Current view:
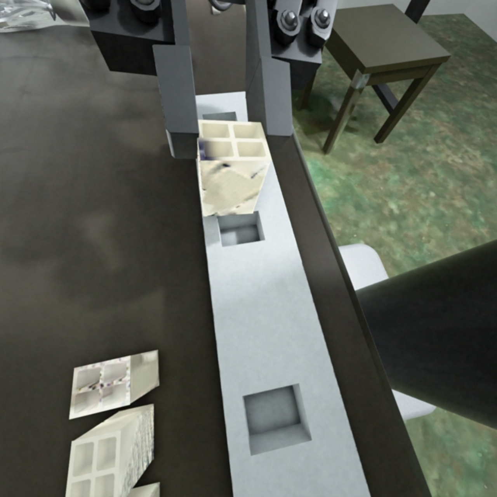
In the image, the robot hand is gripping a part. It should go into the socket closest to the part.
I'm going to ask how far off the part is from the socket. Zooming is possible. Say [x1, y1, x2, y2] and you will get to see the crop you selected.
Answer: [130, 100, 300, 270]
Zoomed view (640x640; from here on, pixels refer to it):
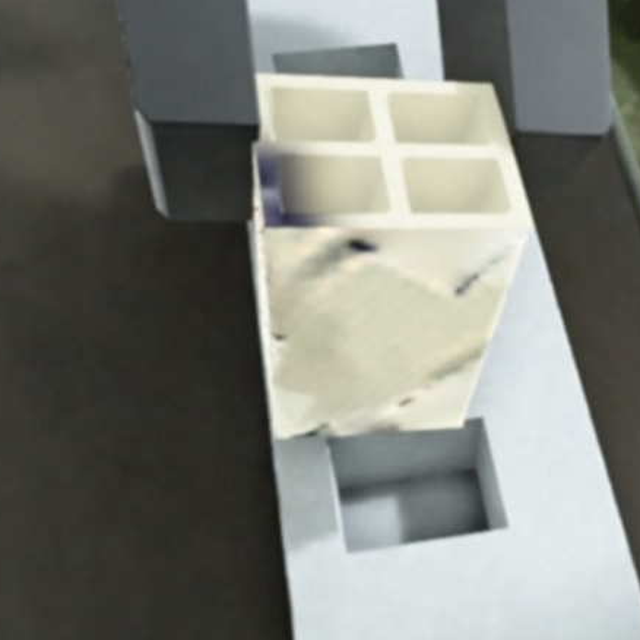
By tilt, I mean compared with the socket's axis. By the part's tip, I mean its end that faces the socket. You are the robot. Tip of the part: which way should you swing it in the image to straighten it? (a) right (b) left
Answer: a
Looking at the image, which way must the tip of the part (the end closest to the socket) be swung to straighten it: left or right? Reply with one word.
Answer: right
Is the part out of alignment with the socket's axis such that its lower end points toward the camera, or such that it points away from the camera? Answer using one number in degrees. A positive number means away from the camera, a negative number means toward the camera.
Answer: 0
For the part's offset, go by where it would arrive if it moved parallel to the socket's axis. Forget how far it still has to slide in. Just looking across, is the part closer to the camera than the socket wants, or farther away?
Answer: farther away
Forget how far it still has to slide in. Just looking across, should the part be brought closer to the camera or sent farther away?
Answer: closer
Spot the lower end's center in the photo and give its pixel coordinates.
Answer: (361, 370)
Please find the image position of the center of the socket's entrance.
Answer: (415, 482)
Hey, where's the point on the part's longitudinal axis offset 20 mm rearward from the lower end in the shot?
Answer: (382, 198)
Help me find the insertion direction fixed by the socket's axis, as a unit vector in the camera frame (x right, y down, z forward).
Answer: [-0.03, 0.38, 0.92]
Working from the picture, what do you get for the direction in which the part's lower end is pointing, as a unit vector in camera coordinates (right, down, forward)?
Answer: [-0.17, 0.39, 0.91]
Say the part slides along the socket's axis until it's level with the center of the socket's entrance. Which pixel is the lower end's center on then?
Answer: (370, 446)
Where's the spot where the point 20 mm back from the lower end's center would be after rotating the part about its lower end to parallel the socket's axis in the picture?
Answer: (341, 198)
